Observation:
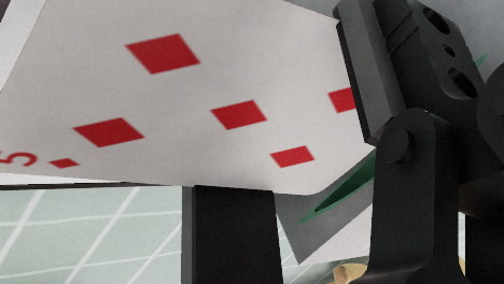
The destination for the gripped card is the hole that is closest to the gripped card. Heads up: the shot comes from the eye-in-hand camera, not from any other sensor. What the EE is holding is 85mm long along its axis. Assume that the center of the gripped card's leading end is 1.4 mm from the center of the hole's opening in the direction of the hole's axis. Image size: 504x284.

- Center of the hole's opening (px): (386, 155)
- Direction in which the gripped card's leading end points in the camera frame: [0.71, 0.13, 0.69]
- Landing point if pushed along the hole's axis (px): (385, 138)

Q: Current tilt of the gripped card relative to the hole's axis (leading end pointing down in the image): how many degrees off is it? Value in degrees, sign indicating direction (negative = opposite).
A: +5

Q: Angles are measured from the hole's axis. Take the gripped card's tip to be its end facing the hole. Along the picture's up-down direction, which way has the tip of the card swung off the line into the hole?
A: Downward

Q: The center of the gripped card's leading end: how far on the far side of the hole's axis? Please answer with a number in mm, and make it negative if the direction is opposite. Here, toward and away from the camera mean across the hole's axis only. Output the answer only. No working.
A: +0.6

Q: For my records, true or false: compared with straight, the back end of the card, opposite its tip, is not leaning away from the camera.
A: False

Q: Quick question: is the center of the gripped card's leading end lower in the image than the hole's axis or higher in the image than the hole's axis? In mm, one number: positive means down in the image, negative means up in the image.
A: -4.4

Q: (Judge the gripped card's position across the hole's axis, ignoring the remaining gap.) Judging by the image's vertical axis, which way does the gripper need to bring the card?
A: Down
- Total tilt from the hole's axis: 6 degrees
